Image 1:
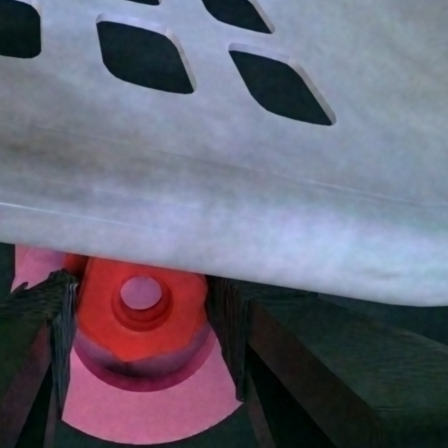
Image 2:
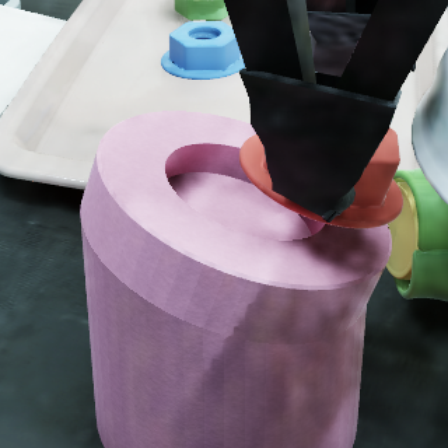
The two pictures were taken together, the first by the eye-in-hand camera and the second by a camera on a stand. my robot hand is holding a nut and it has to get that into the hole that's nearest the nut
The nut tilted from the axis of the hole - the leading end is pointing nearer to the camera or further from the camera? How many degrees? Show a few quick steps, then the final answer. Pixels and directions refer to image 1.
Leading end at (139, 281)
10 mm back along its center line: (141, 298)
If it were straight, that would be at (141, 296)
The difference has a component of 1.2 px further from the camera
At about 4.58 px/mm, that's 1.2 / 4.58 = 0.3 mm
Its back end leans asin(0.3 / 10) = 2° that way, so its leading end points nearer to the camera
So: Nearer, 2 degrees

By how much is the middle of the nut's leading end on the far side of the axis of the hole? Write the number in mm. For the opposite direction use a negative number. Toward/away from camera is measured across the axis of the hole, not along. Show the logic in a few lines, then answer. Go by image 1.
Image 1: leading end at (139, 281), hole at (143, 323)
Image 2: leading end at (319, 181), hole at (245, 188)
Let g be the gap along the axis, d the offset away from image 1's camera, and s the offset to the right in image 1
s ≈ 0.2 mm
In image 1 it looks -9.2 mm out along the axis: 0.37 g + 0.93 d = -9.2
In image 2 it looks 6.9 mm out along the axis: 0.88 g + 0.01 d - 0.47 s = 6.9
Solving: g = 8.1 mm, d = -13.1 mm
So: -13.1
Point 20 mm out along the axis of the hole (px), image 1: (148, 359)
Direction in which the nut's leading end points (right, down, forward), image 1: [-0.01, -0.26, 0.97]
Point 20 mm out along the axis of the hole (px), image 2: (277, 107)
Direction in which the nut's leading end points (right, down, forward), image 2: [-0.23, 0.85, 0.48]
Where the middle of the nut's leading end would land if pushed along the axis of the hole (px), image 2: (305, 213)
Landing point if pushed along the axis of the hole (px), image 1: (138, 270)
